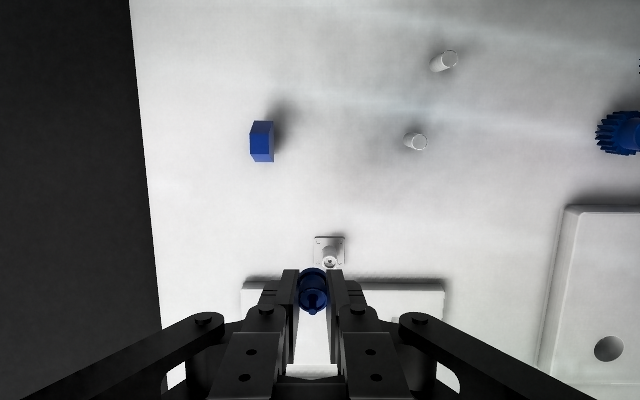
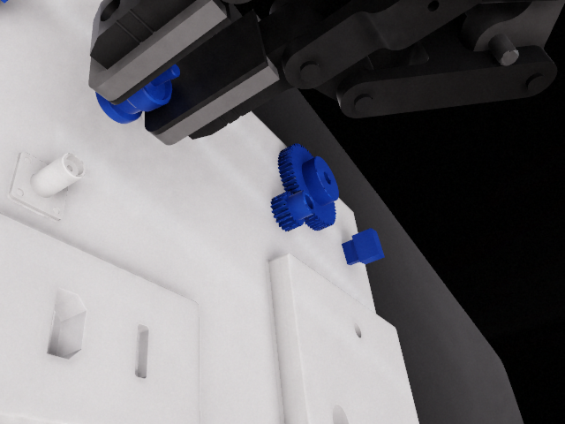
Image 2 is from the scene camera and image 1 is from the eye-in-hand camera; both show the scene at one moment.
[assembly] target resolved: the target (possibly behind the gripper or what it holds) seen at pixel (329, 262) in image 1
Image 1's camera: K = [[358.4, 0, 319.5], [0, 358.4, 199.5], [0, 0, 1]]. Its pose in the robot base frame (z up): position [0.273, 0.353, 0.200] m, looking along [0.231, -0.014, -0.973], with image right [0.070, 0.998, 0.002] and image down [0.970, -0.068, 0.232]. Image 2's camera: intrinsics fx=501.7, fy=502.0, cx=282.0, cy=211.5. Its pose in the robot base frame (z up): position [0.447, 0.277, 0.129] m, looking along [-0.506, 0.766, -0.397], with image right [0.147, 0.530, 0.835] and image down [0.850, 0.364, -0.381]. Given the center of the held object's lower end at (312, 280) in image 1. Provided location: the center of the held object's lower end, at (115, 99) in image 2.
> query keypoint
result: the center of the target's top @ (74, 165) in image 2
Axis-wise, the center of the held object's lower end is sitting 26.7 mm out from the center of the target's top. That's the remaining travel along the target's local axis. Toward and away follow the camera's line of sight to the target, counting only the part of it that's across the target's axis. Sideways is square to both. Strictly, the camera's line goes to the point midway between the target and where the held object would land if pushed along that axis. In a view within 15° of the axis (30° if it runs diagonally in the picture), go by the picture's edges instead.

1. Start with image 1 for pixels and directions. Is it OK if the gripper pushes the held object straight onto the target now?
No. Swing the held object's back end 9.5° towards the camera, pivoting on its leading end. Shift the held object 9 mm right and 3 mm away from the camera. Then slide it straight on.

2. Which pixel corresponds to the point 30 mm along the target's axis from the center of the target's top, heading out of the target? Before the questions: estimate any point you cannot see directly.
(331, 289)

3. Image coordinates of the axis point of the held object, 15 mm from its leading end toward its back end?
(312, 301)

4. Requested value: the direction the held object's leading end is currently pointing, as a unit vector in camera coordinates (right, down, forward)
[-0.02, -0.39, 0.92]

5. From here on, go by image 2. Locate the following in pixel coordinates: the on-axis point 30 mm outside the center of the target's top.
(147, 119)

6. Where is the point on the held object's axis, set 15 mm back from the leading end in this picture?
(156, 79)

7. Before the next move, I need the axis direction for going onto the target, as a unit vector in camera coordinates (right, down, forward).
[-0.84, 0.38, 0.40]

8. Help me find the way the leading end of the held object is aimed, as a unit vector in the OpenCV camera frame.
[-0.85, 0.23, 0.47]

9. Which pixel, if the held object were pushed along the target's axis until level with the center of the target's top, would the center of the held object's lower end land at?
(51, 142)

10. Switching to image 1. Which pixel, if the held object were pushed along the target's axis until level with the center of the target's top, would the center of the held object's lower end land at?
(313, 257)
